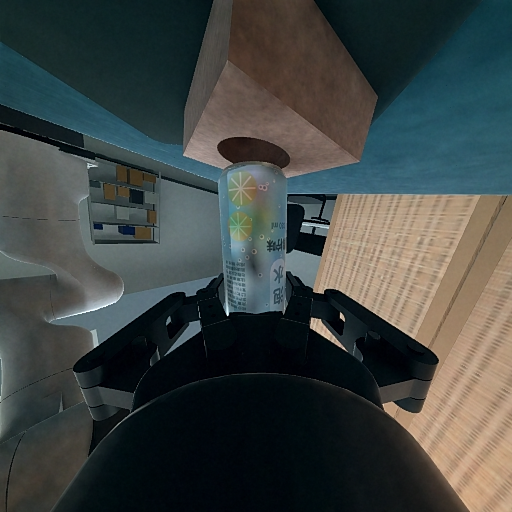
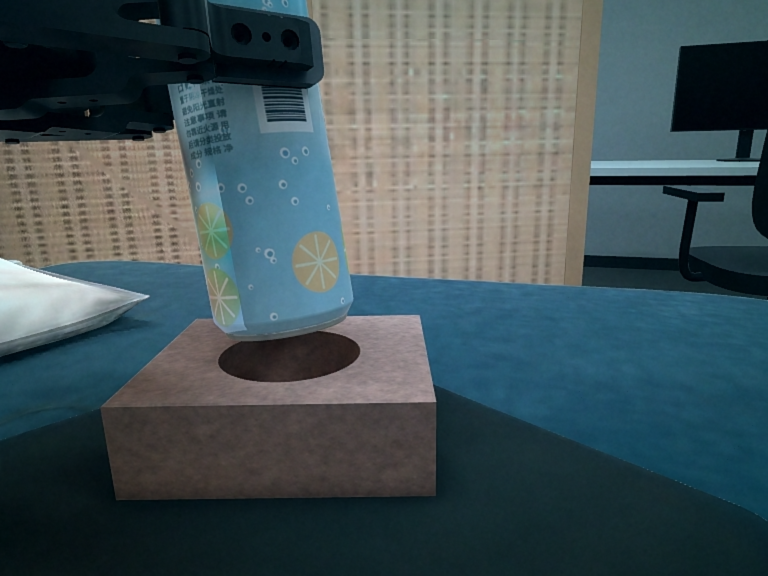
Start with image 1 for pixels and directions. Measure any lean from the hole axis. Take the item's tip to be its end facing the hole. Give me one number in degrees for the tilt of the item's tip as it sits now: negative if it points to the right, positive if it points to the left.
+9°
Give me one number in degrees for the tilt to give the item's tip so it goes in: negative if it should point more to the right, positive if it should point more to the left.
-9°
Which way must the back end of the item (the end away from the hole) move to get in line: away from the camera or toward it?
Away from the camera
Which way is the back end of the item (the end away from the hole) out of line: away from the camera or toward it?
Toward it
